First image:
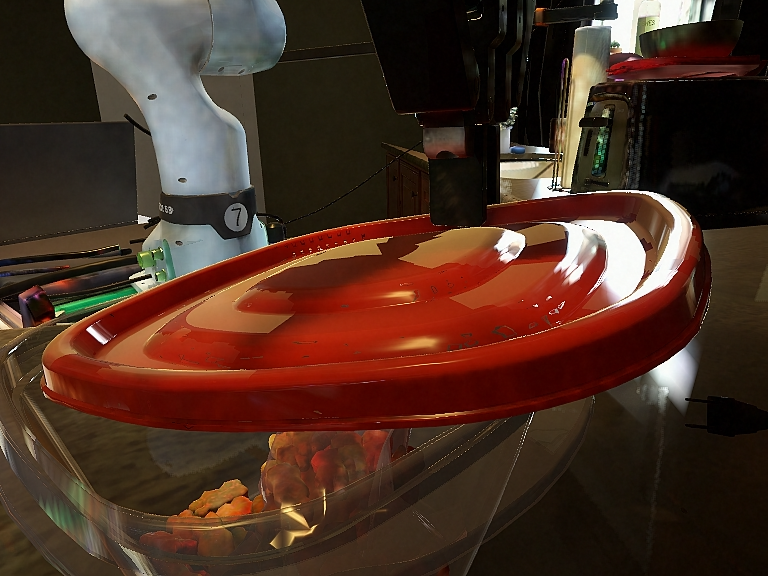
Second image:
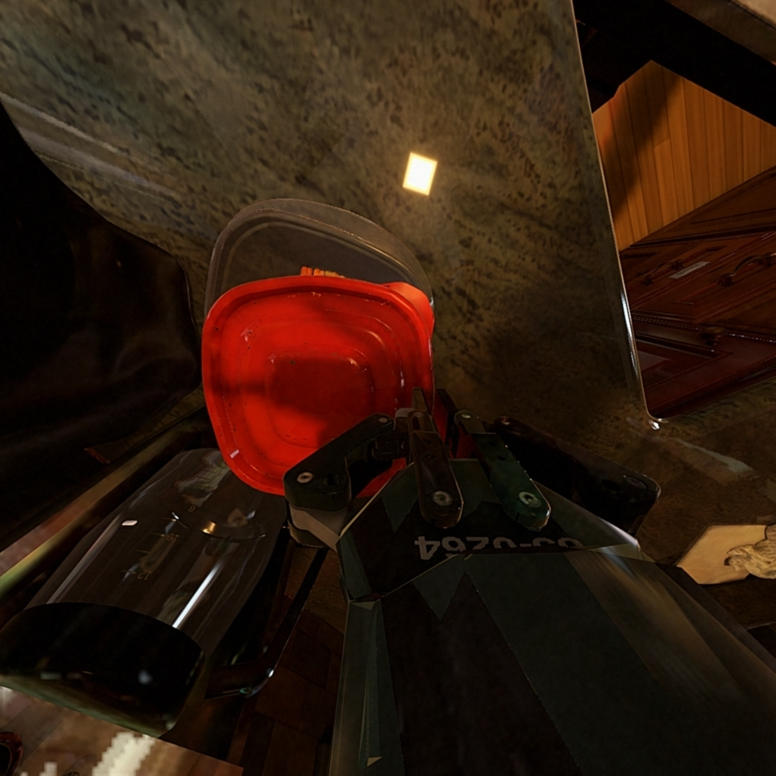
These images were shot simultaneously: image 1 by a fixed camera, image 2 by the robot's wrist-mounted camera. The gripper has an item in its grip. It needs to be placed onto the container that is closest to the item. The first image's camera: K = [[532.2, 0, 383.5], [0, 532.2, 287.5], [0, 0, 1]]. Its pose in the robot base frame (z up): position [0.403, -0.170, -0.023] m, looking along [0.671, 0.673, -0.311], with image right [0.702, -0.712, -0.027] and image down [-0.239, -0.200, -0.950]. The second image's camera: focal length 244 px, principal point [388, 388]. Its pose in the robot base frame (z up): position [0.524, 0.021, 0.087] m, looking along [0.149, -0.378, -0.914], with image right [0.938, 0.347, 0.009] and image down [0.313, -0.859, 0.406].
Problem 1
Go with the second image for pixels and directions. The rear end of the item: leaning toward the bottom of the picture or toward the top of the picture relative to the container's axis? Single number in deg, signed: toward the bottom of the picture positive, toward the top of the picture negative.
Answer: -10
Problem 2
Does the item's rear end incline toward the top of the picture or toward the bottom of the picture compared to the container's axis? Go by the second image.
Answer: Up
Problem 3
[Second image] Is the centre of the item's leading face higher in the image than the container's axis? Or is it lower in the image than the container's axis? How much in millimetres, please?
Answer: 29.9 mm lower
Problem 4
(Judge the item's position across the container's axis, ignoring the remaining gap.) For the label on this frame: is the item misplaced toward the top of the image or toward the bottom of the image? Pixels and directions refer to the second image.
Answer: Bottom
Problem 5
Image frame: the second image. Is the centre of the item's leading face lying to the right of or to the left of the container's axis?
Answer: Right
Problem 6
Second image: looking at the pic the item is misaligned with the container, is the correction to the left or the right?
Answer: to the left
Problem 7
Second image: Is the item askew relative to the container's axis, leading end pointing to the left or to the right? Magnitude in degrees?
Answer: 1 degree right
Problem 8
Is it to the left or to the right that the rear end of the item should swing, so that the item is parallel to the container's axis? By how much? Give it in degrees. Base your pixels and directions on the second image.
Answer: 1 degree right
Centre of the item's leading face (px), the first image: [384, 281]
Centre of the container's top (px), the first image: [288, 326]
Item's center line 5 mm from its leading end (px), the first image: [381, 265]
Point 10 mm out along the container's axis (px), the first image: [285, 296]
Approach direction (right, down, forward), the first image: [0.03, 0.95, 0.31]
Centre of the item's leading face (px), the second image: [326, 393]
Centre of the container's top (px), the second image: [315, 346]
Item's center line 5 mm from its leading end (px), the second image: [325, 395]
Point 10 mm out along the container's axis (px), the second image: [311, 350]
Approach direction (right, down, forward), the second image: [-0.01, -0.41, 0.91]
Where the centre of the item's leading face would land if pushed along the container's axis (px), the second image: [331, 384]
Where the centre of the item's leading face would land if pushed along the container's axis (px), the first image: [386, 329]
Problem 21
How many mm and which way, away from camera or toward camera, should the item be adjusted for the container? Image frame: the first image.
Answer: 7.6 mm away from the camera.
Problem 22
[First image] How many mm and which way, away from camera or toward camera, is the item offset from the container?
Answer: 7.6 mm toward the camera.
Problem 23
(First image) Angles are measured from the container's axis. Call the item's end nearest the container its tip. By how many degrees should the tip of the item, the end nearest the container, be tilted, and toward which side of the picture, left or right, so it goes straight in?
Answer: 9° to the left
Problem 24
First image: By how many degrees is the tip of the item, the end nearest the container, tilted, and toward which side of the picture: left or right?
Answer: 9° to the right
